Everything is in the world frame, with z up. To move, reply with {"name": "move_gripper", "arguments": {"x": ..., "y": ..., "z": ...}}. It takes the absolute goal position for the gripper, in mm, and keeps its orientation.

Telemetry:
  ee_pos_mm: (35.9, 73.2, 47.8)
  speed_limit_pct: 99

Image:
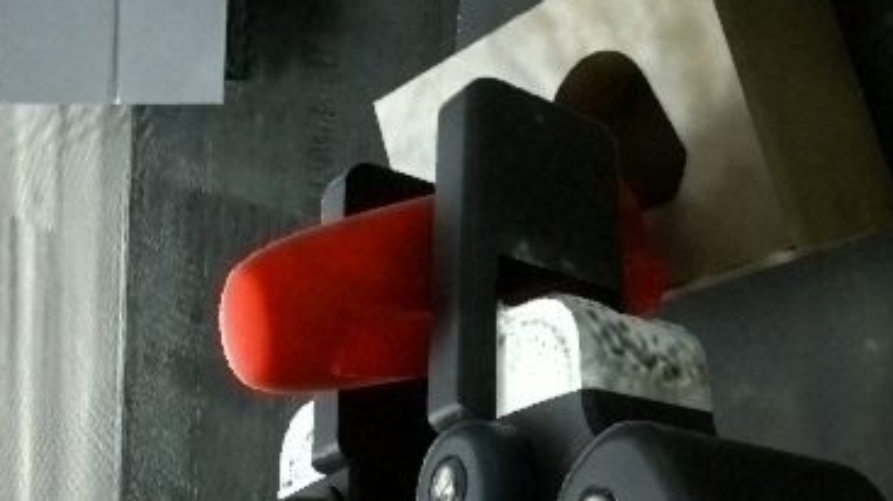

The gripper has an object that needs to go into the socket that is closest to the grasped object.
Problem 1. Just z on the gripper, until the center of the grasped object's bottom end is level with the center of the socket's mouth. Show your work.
Now at (35.9, 73.2, 47.8)
Move by (0.0, 0.0, -1.1)
x: 35.9 + 0.0 = 35.9
y: 73.2 + 0.0 = 73.2
z: 47.8 - 1.1 = 46.7
Final answer: {"name": "move_gripper", "arguments": {"x": 35.9, "y": 73.2, "z": 46.7}}

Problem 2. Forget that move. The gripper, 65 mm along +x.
{"name": "move_gripper", "arguments": {"x": 100.9, "y": 73.2, "z": 47.8}}
